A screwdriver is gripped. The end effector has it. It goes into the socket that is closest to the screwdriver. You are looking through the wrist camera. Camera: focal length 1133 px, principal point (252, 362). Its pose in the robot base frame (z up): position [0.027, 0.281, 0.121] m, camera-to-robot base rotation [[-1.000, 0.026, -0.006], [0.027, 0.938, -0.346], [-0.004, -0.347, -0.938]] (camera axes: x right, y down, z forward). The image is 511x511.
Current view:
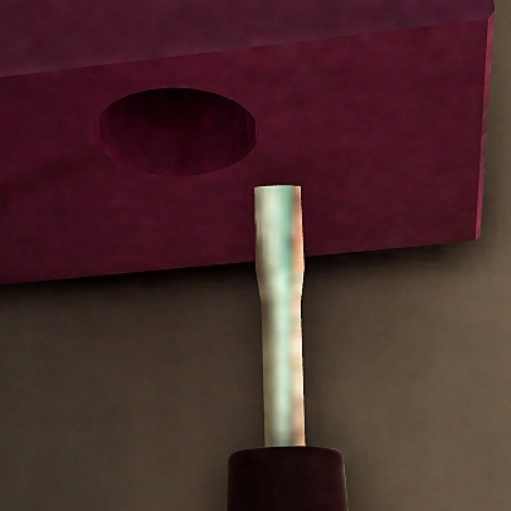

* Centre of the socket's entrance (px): (176, 134)
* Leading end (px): (277, 187)
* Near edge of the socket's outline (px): (172, 87)
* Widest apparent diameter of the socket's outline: 165 px
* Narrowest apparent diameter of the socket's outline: 88 px
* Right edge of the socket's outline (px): (259, 133)
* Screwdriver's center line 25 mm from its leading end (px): (286, 488)
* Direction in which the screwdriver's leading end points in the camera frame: [-0.02, -0.98, 0.18]
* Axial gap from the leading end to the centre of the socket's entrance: 8.6 mm
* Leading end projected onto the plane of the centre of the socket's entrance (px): (274, 98)

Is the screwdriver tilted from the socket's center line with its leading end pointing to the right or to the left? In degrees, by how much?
0°

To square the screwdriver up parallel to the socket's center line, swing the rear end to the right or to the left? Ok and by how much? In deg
0°

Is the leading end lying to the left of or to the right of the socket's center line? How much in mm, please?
Right, 8.6 mm

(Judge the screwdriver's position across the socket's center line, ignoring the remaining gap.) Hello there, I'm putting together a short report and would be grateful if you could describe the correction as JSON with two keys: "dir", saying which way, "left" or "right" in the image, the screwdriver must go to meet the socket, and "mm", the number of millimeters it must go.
{"dir": "left", "mm": 8.6}

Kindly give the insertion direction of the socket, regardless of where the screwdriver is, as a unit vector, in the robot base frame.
[0.00, -1.00, 0.00]

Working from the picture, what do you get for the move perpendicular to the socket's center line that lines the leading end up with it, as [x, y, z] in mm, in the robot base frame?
[8.7, 0.0, -5.4]

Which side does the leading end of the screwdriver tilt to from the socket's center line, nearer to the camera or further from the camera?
Nearer

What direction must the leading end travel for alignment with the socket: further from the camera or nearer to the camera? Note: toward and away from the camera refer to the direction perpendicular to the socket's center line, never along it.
Further

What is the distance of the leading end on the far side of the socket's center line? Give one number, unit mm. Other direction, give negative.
-5.5

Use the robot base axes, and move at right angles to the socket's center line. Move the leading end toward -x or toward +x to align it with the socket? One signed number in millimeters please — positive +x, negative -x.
8.7

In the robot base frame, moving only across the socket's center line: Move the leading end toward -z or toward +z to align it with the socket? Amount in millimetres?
-z, 5.4 mm
